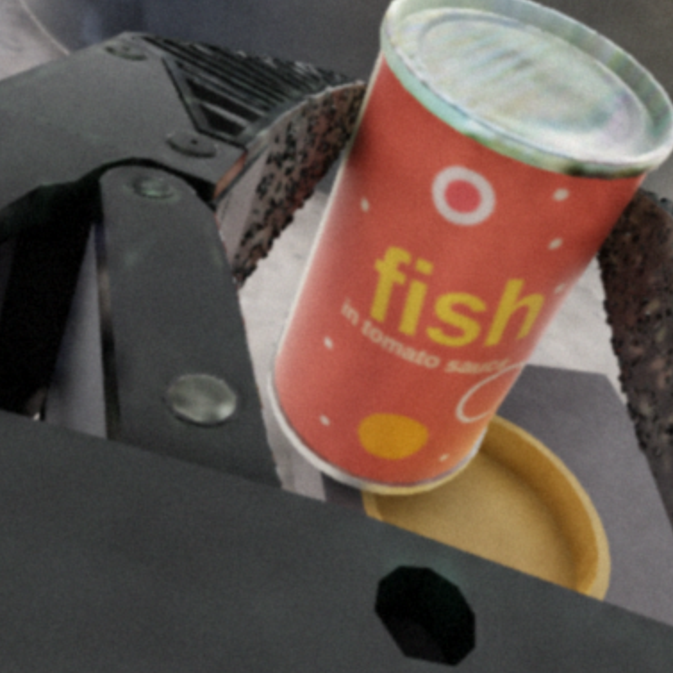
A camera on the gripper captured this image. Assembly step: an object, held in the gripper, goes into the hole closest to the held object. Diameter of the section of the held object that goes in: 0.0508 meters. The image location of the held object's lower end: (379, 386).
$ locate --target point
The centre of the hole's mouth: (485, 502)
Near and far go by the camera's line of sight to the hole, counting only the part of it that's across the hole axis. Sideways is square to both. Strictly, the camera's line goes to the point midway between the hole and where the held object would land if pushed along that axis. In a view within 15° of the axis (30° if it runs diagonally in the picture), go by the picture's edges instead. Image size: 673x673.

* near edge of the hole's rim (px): (451, 598)
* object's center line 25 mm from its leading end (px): (413, 313)
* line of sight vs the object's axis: 39.6°
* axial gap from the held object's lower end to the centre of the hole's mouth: 7 mm
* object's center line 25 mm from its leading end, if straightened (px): (419, 299)
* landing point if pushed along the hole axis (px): (368, 408)
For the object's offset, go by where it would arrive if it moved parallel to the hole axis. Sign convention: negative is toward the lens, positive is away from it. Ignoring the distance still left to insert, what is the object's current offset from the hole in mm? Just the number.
7
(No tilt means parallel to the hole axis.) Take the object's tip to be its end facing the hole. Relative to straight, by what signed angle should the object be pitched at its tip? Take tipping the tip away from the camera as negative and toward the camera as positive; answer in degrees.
+11.8°
